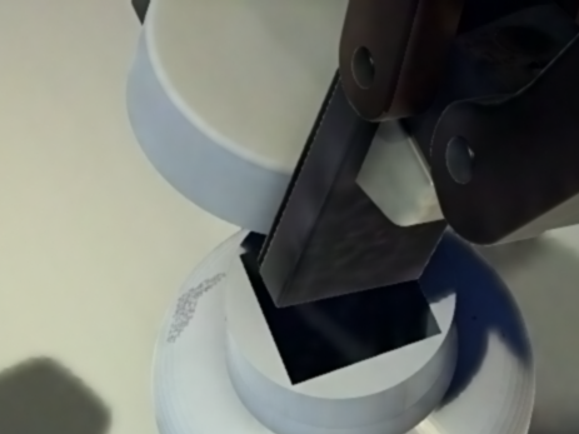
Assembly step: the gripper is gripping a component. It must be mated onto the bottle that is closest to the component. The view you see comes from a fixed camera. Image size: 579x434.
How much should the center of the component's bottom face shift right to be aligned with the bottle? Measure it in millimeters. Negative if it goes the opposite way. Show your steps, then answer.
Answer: Leading end at [274, 117], bottle at [338, 293]
Gap along the axis ≈ 15.2 mm
Pushed straight on, it lands at [279, 179]
Its miss has a component of 52.2 px left
Scale that way ≈ 7.38 px/mm
Offset = 52.2 / 7.38 = 7.1 mm
Answer: +7.1
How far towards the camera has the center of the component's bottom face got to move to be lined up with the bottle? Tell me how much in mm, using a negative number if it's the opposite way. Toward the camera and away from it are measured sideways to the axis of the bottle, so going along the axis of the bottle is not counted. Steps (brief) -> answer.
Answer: Leading end at [274, 117], bottle at [338, 293]
Gap along the axis ≈ 15.2 mm
Pushed straight on, it lands at [279, 179]
Its miss has a component of 117.5 px away from the camera
Scale that way ≈ 6.43 px/mm
Offset = 117.5 / 6.43 = 18.3 mm
Answer: +18.3
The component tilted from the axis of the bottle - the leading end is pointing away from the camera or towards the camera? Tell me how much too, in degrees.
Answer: 8° towards
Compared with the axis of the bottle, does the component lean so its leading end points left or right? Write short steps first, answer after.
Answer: Leading end at [274, 117]
10 mm back along its center line: [295, 64]
If it were straight, that would be at [270, 72]
The difference has a component of 26.1 px right
At about 8.0 px/mm, that's 26.1 / 8.0 = 3.3 mm
Its rear end leans asin(3.3 / 10) = 19° that way, so its leading end points left
Answer: left
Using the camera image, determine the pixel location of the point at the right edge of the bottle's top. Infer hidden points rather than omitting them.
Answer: [456, 285]
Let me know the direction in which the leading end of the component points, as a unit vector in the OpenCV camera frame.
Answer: [-0.25, 0.50, 0.83]
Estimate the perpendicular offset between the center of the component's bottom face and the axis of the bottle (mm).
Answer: 19.6
